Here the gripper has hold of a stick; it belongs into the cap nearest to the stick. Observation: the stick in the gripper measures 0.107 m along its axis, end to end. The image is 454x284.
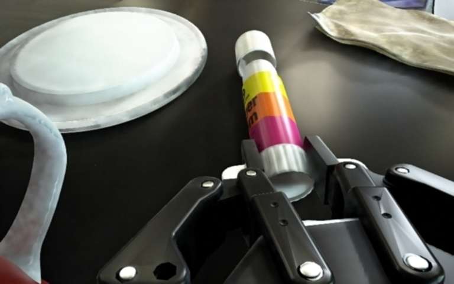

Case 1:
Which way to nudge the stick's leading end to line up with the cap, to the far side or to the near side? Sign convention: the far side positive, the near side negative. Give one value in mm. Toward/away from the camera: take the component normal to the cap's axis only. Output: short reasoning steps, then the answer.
Leading end at (258, 72), cap at (256, 66)
Gap along the axis ≈ 5.7 mm
Pushed straight in, it lands at (257, 68)
Its miss has a component of 2.3 px to the far side
Scale that way ≈ 1.09 px/mm
Offset = 2.3 / 1.09 = 2.1 mm
Answer: -2.1

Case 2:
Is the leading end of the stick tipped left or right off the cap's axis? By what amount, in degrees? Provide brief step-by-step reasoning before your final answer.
Leading end at (258, 72)
50 mm back along its center line: (269, 115)
If it were straight, that would be at (267, 116)
The difference has a component of 1.6 px right
At about 1.55 px/mm, that's 1.6 / 1.55 = 1.0 mm
Its rear end leans asin(1.0 / 50) = 1° that way, so its leading end points left
Answer: left, 1°

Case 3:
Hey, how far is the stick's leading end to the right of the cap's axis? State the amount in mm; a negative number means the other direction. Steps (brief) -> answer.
Leading end at (258, 72), cap at (256, 66)
Gap along the axis ≈ 5.7 mm
Pushed straight in, it lands at (257, 68)
Its miss has a component of 0.4 px right
Scale that way ≈ 1.3 px/mm
Offset = 0.4 / 1.3 = 0.3 mm
Answer: 0.3

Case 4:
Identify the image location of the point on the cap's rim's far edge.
(259, 81)

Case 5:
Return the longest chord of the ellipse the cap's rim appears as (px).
37 px

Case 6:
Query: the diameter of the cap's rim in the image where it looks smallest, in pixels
31 px

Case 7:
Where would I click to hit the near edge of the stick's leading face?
(255, 59)

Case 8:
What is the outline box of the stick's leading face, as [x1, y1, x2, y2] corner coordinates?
[242, 58, 273, 85]

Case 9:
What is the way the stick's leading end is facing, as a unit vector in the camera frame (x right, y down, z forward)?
[-0.07, -0.72, 0.69]

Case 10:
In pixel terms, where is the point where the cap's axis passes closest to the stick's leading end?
(257, 70)

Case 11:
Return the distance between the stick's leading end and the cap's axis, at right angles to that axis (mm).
2.1 mm
